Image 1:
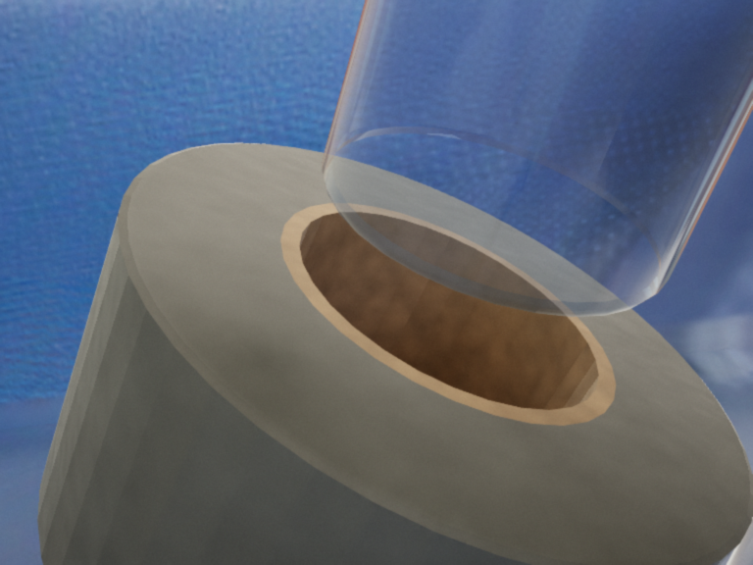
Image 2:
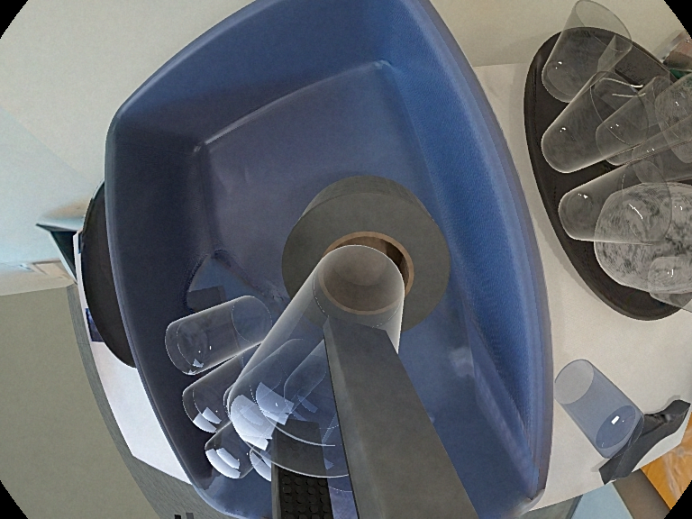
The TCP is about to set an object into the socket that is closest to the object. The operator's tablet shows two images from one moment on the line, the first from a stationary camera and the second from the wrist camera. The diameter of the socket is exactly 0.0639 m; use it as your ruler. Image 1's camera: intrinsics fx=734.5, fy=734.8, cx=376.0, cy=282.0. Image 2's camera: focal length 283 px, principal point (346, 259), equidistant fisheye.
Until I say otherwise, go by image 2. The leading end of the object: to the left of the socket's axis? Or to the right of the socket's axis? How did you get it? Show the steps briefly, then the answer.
Leading end at (357, 289), socket at (366, 276)
Gap along the axis ≈ 21.3 mm
Pushed straight in, it lands at (358, 274)
Its miss has a component of 7.9 px to the left
Scale that way ≈ 1.35 px/mm
Offset = 7.9 / 1.35 = 5.9 mm
Answer: Left
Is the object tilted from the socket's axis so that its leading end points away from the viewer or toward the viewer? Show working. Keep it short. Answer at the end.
Leading end at (357, 289)
50 mm back along its center line: (342, 328)
If it were straight, that would be at (354, 340)
The difference has a component of 10.4 px toward the viewer
At about 1.42 px/mm, that's 10.4 / 1.42 = 7.3 mm
Its tail end leans asin(7.3 / 50) = 8° that way, so its leading end points away from the viewer
Answer: Away
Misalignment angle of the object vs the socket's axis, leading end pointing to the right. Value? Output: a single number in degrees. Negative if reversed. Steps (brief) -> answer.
Leading end at (357, 289)
50 mm back along its center line: (342, 328)
If it were straight, that would be at (354, 340)
The difference has a component of 12.3 px to the left
At about 1.92 px/mm, that's 12.3 / 1.92 = 6.4 mm
Its tail end leans asin(6.4 / 50) = 7° that way, so its leading end points to the right
Answer: 7
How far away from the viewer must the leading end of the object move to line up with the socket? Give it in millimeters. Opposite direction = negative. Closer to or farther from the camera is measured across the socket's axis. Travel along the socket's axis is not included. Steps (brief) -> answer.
Image 2: leading end at (357, 289), socket at (366, 276)
Image 1: leading end at (493, 209), socket at (452, 297)
Let g be the gap along the axis, d the offset away from image 2's camera, and s the offset to the right in image 2
s ≈ -5.8 mm
In image 2 it looks 8.7 mm out along the axis: 0.5 g + 0.87 d + 0.02 s = 8.7
In image 1 it looks 17.1 mm out along the axis: 0.92 g + 0.06 d + 0.39 s = 17.1
Solving: g = 21.2 mm, d = -2.0 mm
Answer: 2.0
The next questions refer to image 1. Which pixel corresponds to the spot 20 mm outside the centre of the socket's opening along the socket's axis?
(499, 210)
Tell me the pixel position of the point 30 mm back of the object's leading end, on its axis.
(555, 44)
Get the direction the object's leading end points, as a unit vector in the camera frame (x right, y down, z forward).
[-0.24, 0.81, 0.54]
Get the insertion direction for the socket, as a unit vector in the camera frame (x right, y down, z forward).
[-0.40, 0.81, 0.42]
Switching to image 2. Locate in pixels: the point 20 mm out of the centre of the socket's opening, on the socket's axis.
(366, 291)
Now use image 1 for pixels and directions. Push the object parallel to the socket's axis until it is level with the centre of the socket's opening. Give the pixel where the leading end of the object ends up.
(441, 305)
